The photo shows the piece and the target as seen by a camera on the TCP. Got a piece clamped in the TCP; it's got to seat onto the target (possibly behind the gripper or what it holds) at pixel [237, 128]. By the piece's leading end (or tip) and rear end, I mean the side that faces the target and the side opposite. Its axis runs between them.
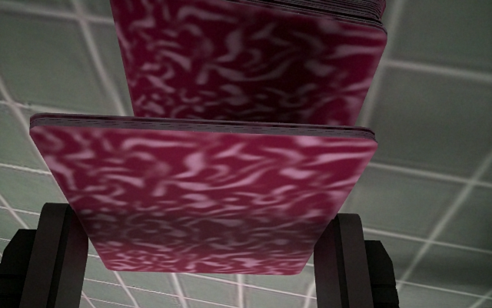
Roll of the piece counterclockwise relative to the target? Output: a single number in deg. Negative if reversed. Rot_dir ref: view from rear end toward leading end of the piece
-2.0
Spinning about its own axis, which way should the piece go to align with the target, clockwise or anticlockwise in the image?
It should go anticlockwise.
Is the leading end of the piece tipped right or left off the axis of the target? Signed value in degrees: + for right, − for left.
-11.2
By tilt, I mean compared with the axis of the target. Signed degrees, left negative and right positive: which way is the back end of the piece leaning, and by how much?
+11.2°
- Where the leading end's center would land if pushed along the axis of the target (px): (228, 119)
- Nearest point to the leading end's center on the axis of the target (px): (214, 223)
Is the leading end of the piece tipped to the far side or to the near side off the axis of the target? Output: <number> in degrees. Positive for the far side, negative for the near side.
-3.1
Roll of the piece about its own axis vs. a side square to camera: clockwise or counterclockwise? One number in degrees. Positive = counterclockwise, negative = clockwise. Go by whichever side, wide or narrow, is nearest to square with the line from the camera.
0.3
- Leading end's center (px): (203, 214)
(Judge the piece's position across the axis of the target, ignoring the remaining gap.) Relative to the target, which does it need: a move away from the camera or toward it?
away
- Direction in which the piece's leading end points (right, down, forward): [0.01, -0.89, 0.45]
